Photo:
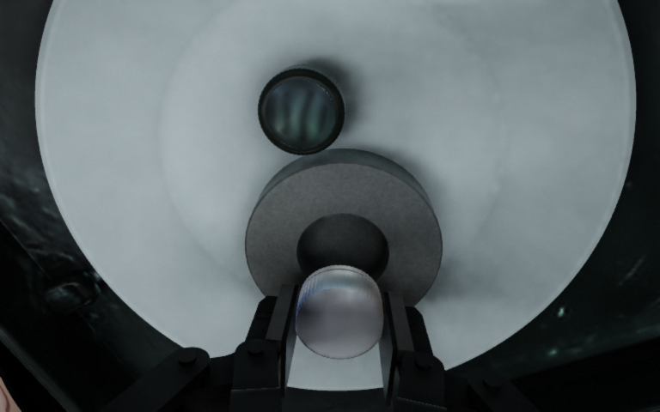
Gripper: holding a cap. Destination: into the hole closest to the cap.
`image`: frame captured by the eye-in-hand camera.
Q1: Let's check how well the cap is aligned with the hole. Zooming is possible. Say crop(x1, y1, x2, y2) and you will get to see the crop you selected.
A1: crop(220, 140, 470, 390)
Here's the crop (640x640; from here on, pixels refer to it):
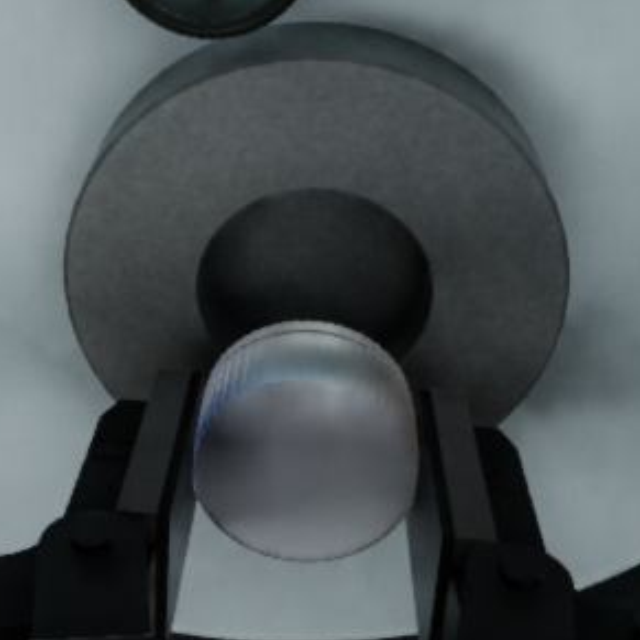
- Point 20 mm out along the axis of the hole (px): [311, 372]

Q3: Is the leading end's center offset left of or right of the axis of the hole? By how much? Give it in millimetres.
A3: Left, 0.3 mm
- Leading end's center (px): [307, 406]
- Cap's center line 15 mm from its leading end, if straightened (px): [304, 471]
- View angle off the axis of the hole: 32 deg
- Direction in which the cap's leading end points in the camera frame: [0.05, -0.43, 0.90]

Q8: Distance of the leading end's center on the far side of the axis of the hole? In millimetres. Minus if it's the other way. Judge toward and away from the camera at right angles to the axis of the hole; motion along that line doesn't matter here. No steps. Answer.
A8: 18.8
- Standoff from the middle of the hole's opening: 2.9 mm
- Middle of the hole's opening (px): [314, 293]
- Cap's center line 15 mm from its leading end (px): [304, 471]
